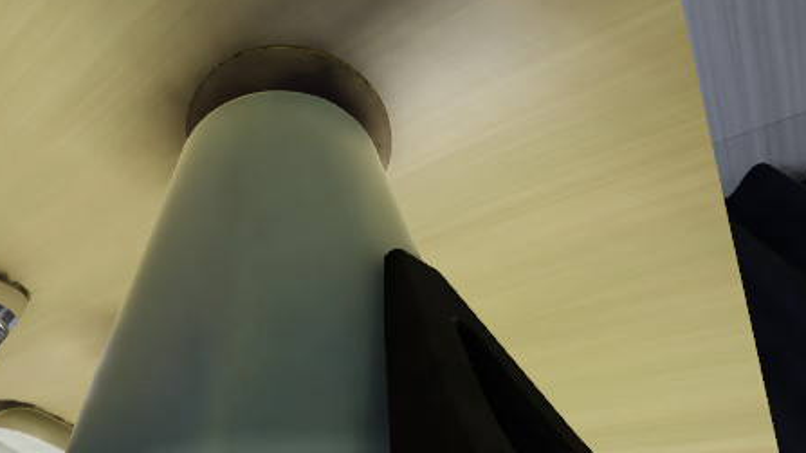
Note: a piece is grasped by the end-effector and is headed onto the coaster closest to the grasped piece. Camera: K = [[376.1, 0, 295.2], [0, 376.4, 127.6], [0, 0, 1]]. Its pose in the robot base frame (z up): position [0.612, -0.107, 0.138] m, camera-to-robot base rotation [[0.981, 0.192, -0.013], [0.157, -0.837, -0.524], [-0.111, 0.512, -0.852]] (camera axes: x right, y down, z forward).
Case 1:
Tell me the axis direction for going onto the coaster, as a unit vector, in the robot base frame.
[0.00, 0.00, -1.00]

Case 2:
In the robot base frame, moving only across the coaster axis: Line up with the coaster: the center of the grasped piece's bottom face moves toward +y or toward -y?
+y

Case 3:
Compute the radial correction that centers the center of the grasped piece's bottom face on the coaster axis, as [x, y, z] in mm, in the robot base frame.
[-0.1, 5.3, 0.0]

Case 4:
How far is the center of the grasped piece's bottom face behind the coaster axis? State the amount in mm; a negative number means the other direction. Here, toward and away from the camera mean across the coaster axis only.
5.3

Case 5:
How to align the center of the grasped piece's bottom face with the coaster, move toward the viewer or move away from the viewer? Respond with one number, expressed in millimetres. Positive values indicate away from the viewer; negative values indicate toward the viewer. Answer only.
-5.3

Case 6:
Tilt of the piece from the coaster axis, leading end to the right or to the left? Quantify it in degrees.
Left, 8.6°

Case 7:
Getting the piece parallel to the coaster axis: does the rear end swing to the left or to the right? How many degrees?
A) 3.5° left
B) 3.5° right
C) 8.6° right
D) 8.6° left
D
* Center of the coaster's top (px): (286, 147)
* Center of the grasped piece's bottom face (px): (280, 176)
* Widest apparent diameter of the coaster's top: 209 px
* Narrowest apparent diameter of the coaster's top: 172 px
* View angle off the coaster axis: 34.8°
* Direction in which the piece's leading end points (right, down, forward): [-0.04, -0.52, 0.85]
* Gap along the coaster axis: 13.1 mm
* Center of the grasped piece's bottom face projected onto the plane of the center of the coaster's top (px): (284, 157)
